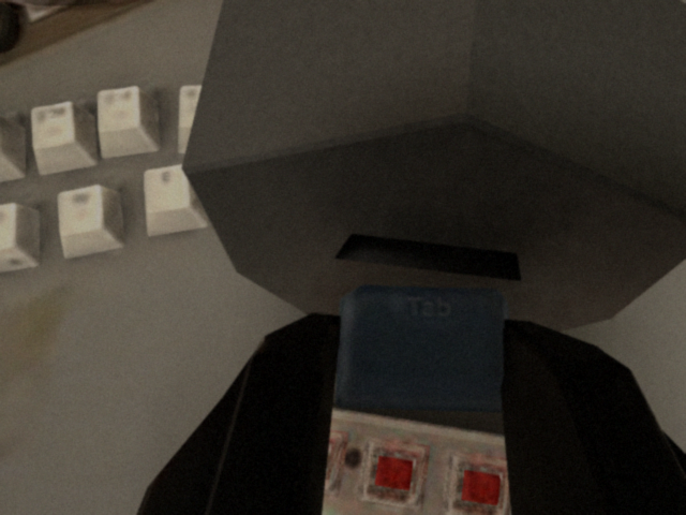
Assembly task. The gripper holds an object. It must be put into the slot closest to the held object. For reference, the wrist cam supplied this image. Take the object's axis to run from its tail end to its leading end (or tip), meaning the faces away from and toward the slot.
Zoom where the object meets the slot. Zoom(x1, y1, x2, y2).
zoom(280, 90, 660, 470)
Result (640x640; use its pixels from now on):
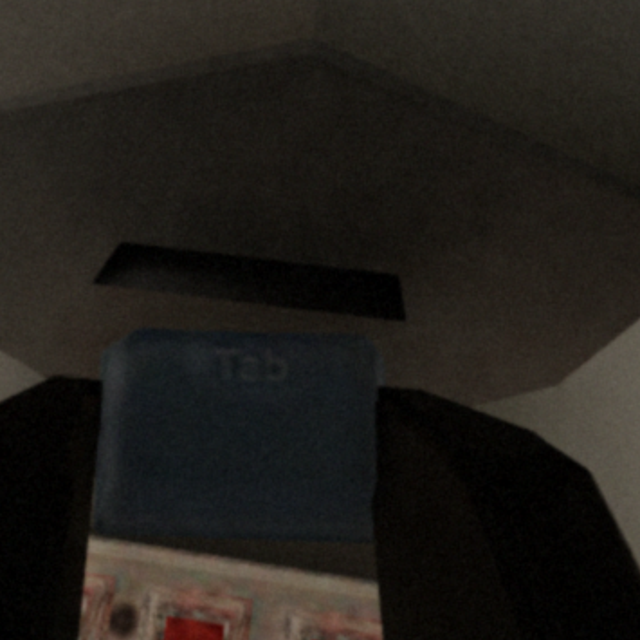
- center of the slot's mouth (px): (252, 281)
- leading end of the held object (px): (245, 337)
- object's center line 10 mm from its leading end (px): (246, 441)
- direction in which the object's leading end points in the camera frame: [0.04, -0.93, 0.36]
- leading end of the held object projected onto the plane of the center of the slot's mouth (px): (249, 305)
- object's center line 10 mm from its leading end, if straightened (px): (235, 440)
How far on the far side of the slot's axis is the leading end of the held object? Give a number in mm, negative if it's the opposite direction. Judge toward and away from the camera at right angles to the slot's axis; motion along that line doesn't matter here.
6.5
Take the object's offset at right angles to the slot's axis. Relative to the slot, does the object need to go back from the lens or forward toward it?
Forward toward the lens, 6.5 mm.
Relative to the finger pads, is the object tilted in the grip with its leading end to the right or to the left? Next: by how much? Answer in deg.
1.9° left
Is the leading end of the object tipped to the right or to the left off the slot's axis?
left
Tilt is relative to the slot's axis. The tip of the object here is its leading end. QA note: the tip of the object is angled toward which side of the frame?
Left
